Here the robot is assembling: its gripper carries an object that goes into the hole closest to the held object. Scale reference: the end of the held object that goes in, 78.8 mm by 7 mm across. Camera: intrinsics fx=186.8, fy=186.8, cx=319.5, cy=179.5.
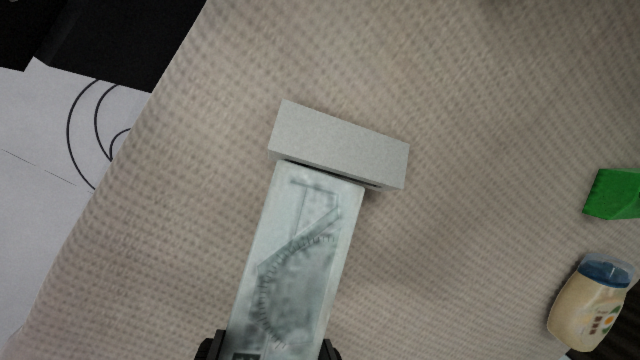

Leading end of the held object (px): [324, 173]
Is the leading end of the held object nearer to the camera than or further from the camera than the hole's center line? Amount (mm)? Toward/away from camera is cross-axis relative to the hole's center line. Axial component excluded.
Unclear from this view: probably between 9.0 mm nearer and 6.0 mm further. I'd look again from closer, or from another side.
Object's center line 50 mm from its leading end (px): [306, 232]
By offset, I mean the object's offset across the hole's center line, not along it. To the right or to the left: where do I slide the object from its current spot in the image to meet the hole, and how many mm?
To the right, 9.3 mm
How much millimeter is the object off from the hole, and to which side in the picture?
9.3 mm to the left
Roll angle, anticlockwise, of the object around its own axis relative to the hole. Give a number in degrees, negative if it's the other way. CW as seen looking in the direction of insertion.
-2
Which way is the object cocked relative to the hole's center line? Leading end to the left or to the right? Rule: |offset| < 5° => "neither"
neither
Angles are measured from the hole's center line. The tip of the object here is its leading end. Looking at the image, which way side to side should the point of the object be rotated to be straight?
Left
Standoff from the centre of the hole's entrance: 2.5 mm
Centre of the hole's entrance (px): [335, 174]
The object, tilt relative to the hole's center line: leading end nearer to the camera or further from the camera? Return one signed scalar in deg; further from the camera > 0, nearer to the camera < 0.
-7
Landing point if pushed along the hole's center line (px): [324, 170]
